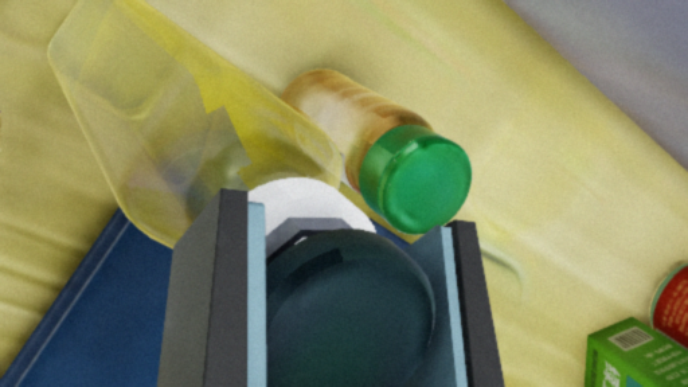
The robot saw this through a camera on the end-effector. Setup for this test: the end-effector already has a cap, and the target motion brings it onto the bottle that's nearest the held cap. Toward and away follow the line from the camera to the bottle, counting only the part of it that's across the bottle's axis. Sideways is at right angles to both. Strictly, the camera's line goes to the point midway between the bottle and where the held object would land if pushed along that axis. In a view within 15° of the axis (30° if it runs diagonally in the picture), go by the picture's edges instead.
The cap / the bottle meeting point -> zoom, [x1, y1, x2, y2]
[130, 117, 400, 387]
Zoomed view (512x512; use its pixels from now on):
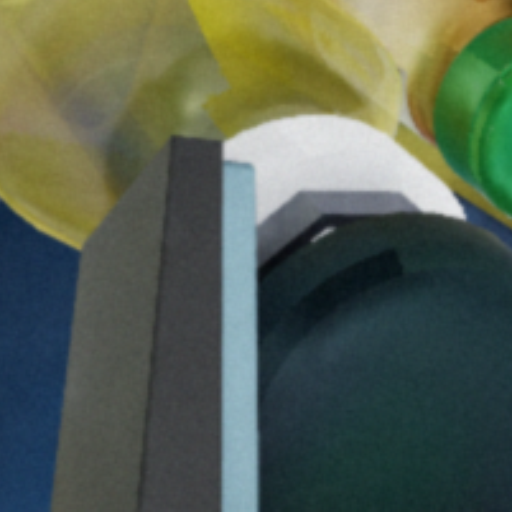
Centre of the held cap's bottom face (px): (380, 377)
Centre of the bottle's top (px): (349, 339)
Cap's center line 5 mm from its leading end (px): (400, 404)
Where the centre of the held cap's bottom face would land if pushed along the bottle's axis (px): (349, 340)
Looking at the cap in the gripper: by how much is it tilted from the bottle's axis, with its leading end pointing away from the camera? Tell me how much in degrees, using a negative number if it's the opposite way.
+6
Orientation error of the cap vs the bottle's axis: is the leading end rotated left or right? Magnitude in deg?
1 degree right
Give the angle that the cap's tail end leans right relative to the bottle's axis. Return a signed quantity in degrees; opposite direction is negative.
-1
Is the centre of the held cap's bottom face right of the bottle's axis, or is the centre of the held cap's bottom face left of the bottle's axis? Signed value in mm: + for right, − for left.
-0.1
